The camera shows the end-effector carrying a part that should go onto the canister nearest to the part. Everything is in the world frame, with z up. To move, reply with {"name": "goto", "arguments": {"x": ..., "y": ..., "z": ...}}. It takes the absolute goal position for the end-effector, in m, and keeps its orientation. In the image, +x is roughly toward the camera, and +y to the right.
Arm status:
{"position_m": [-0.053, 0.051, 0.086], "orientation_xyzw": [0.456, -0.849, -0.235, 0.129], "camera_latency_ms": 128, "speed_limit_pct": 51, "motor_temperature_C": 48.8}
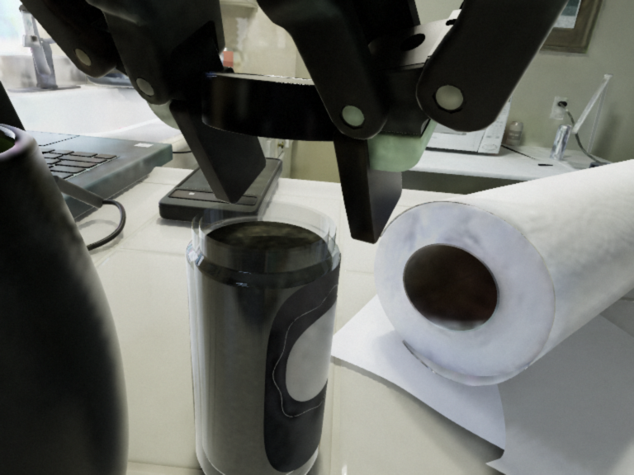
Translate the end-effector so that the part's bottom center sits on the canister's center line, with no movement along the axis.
{"name": "goto", "arguments": {"x": -0.046, "y": 0.046, "z": 0.086}}
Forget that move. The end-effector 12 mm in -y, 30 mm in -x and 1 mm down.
{"name": "goto", "arguments": {"x": -0.083, "y": 0.039, "z": 0.085}}
